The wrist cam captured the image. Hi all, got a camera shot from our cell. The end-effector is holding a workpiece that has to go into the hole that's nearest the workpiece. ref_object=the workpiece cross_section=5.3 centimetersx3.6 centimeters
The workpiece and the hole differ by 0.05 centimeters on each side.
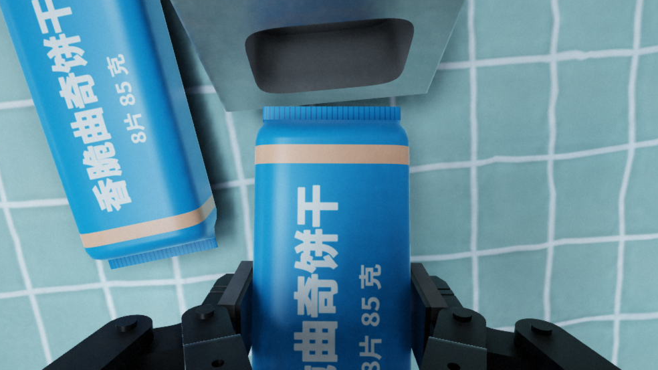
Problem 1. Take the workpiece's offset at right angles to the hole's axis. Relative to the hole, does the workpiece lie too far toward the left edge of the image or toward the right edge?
It lies too far toward the left edge.
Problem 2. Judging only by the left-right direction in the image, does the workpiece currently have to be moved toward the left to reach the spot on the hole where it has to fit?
No
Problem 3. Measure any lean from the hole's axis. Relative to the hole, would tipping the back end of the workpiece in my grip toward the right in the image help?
Yes
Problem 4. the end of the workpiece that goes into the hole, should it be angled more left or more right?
left
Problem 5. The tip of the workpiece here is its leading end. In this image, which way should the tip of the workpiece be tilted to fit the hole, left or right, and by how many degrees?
Left, 7 degrees
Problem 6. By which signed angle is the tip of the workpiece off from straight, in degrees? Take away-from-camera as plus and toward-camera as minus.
-15°
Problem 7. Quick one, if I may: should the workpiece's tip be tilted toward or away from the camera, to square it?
Away
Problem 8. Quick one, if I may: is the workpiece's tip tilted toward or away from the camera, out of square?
Toward
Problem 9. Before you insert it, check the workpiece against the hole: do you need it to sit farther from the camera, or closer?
Closer
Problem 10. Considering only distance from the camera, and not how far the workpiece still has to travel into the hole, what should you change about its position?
Move it closer to the camera
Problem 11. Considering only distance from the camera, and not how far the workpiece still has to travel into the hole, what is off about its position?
It is too far from the camera
